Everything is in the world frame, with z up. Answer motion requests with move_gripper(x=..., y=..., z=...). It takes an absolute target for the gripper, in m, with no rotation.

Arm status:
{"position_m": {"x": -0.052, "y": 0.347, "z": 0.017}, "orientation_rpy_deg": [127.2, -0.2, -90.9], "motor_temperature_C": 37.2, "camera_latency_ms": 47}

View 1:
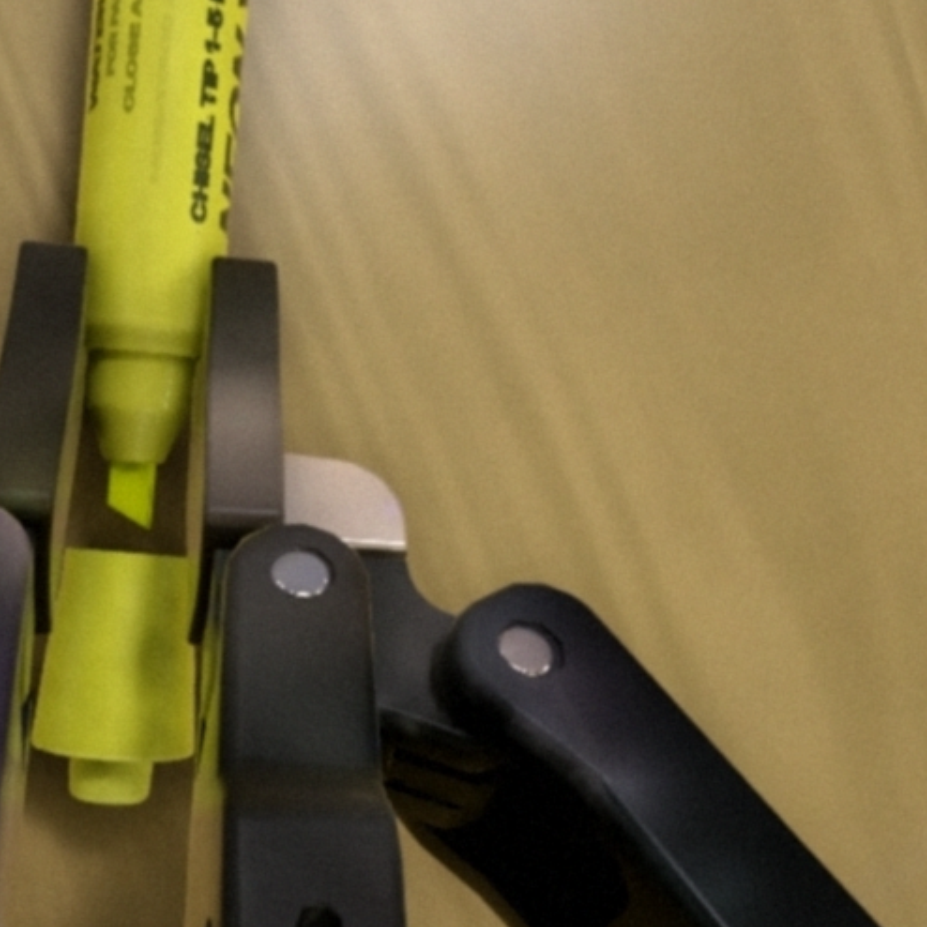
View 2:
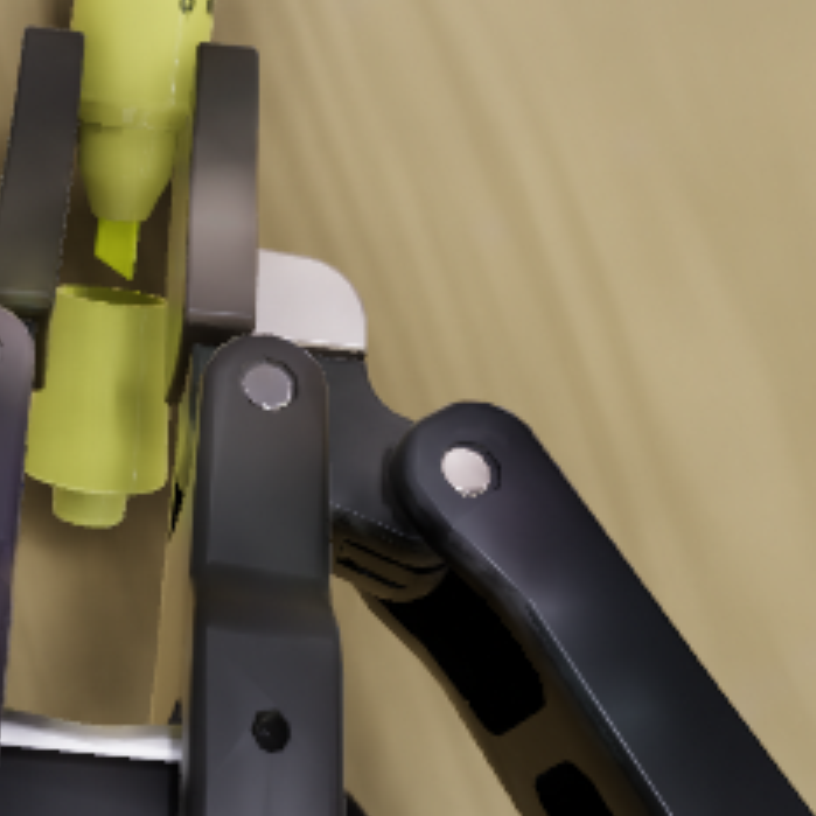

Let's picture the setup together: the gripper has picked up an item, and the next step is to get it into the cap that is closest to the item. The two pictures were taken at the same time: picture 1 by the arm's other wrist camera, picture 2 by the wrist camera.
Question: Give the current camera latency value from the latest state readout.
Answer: 47 ms
